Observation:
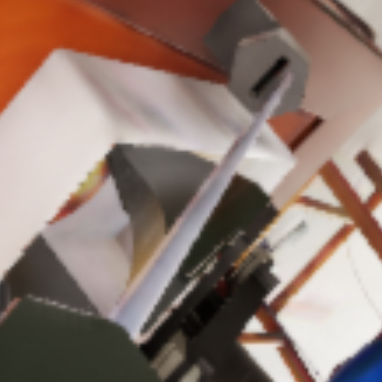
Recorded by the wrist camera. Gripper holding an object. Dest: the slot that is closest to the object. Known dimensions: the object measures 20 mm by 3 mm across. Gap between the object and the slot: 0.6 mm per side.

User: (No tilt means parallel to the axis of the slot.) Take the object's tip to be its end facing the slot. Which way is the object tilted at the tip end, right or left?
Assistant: Right
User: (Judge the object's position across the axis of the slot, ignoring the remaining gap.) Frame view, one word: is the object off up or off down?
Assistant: down
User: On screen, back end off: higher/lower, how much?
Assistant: Higher, 2°
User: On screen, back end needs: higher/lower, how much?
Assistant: Lower, 2°
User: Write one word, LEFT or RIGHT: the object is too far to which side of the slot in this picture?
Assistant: RIGHT
